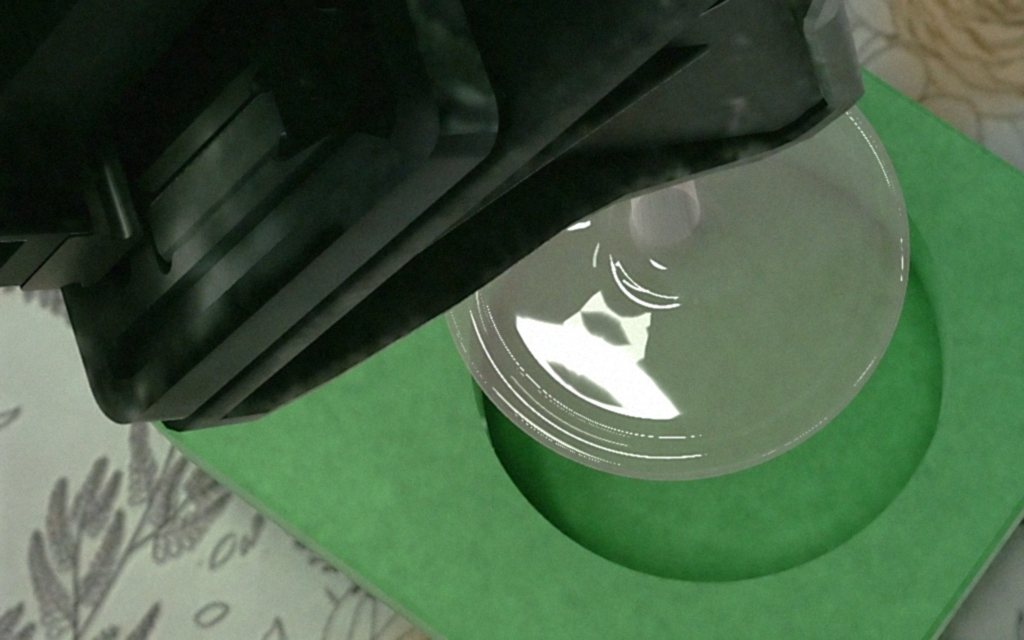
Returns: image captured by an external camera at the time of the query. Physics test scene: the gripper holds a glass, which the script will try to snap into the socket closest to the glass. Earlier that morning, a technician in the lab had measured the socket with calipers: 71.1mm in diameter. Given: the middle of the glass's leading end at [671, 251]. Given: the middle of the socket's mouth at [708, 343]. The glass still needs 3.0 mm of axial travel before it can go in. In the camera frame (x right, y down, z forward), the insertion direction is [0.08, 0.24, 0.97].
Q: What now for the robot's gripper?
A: Shift the glass 5 mm right and 13 mm down in the image. Then push it straight in.
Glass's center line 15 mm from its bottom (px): [667, 222]
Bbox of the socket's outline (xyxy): [470, 114, 951, 581]
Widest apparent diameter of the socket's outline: 482 px
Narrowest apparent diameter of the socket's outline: 465 px
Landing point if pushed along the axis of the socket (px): [672, 256]
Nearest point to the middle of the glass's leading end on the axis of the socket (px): [708, 338]
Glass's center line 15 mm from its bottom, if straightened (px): [668, 223]
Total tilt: 1.0°
